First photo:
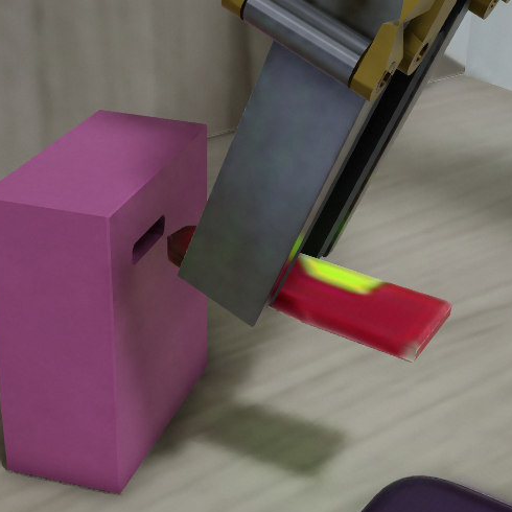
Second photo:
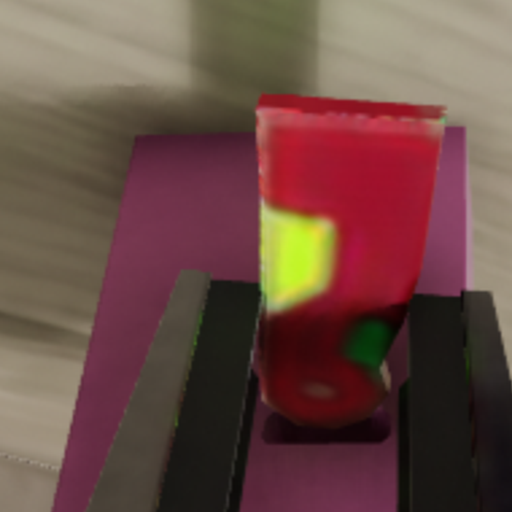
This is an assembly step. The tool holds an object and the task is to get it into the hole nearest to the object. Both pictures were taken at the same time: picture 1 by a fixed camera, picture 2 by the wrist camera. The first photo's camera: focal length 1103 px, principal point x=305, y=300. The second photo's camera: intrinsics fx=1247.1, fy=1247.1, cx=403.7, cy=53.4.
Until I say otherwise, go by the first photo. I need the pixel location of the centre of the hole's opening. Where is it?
x=148, y=239
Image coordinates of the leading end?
x=172, y=237
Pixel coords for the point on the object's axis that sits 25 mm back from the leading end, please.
x=259, y=268
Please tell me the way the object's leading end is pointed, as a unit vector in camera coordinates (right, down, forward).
[-0.89, -0.32, 0.31]
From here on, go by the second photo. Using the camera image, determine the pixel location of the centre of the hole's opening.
x=326, y=427
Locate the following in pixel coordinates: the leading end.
x=321, y=418
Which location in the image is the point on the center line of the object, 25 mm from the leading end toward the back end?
x=329, y=328
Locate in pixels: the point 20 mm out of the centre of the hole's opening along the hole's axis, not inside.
x=310, y=369
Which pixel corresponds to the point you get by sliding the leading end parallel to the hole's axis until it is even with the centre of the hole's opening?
x=326, y=436
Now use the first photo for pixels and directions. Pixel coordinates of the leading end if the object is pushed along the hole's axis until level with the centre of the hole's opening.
x=148, y=233
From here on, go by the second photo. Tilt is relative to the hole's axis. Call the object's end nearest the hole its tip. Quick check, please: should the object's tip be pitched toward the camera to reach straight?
No
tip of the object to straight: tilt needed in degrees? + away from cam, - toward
+2°
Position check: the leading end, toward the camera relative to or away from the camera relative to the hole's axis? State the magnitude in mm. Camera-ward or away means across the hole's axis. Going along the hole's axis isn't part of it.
2 mm toward
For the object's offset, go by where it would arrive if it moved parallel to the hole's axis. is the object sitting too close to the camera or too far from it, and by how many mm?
too close to the camera, 2 mm
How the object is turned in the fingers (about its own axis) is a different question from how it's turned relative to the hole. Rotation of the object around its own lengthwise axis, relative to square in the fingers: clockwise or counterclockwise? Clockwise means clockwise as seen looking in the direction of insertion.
Counterclockwise
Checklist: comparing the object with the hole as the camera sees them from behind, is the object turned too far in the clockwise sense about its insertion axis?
No
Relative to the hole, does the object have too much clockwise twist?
No.
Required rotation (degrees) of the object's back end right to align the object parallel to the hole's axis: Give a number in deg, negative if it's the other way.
-11
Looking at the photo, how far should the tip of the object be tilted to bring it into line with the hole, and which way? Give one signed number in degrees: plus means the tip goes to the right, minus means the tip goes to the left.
11°
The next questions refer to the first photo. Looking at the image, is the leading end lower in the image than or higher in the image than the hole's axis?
Higher
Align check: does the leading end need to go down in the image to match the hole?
Yes
